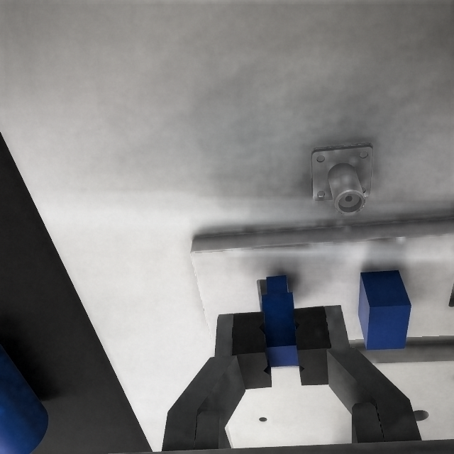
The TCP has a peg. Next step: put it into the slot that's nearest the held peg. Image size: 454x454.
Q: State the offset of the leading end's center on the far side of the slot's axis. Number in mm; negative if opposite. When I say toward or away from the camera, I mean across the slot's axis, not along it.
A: -4.7
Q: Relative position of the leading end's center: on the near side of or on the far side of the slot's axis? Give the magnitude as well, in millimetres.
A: 4.7 mm to the near side
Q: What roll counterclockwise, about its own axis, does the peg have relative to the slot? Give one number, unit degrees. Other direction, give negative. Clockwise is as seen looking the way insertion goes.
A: 2
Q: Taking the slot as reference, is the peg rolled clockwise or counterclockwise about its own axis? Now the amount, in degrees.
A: 2 degrees counterclockwise
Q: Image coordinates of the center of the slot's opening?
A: (269, 299)
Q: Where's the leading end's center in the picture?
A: (279, 295)
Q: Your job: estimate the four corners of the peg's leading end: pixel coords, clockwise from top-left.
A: (266, 276), (286, 275), (291, 312), (272, 313)
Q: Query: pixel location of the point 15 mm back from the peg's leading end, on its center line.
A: (281, 329)
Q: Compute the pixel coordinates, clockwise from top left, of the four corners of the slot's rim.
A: (256, 280), (278, 278), (282, 316), (261, 317)
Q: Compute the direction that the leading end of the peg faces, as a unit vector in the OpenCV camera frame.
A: [0.04, -0.61, 0.79]
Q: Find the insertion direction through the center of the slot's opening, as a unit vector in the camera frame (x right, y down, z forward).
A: [0.05, -0.61, 0.79]
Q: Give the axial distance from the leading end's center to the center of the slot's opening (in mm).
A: 2.7
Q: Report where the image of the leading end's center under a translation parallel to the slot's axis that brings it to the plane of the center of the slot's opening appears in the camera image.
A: (278, 289)
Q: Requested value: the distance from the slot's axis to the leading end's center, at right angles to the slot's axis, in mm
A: 5.7
